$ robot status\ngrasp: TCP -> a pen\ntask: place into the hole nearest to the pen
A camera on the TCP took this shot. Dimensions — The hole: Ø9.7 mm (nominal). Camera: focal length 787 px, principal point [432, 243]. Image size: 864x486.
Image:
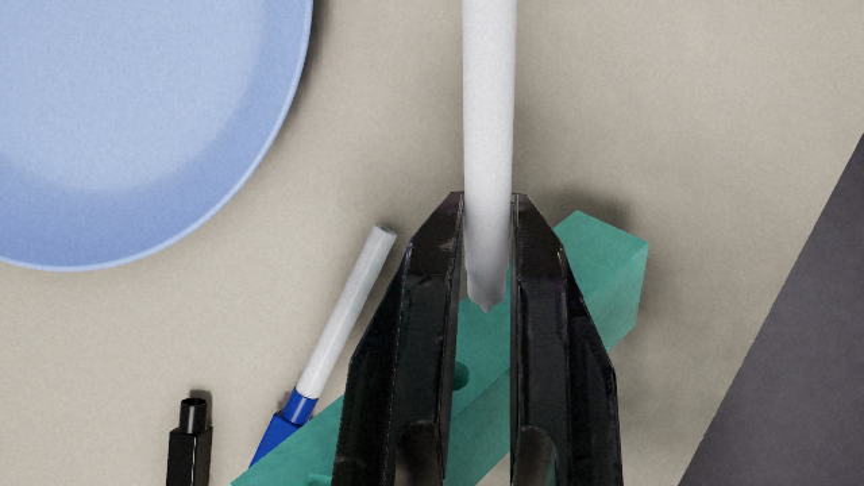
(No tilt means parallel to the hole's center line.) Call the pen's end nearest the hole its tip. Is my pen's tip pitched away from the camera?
Yes.
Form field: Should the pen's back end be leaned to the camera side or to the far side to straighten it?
The back end should be leaned 4° to the far side.
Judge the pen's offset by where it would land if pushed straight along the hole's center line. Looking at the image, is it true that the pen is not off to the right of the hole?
No
